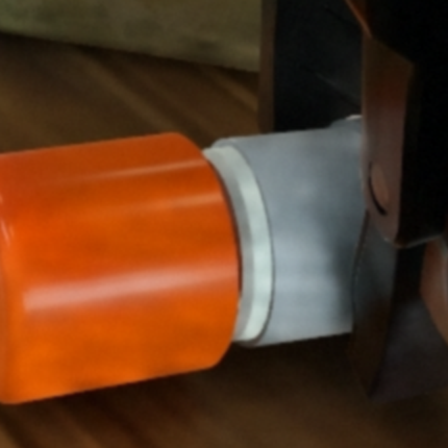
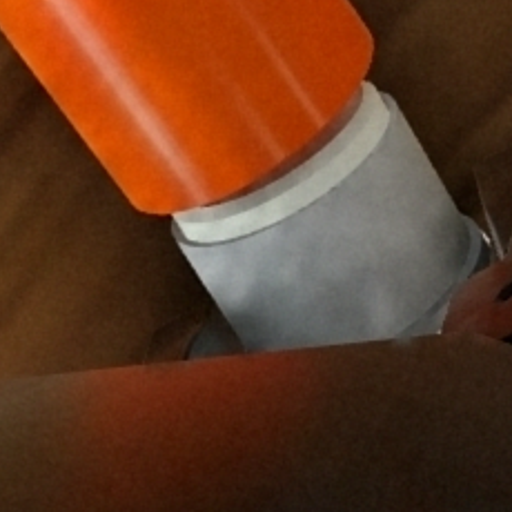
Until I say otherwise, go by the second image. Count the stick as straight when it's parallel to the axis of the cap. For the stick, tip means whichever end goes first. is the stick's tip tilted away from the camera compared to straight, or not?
yes
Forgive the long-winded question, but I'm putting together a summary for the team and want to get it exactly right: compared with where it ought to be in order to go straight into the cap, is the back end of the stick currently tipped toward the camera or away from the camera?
Toward
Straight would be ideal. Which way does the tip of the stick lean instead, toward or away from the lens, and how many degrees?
Away from the lens, 2°
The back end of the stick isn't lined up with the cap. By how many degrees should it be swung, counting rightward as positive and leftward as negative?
+4°
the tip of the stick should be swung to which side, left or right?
left
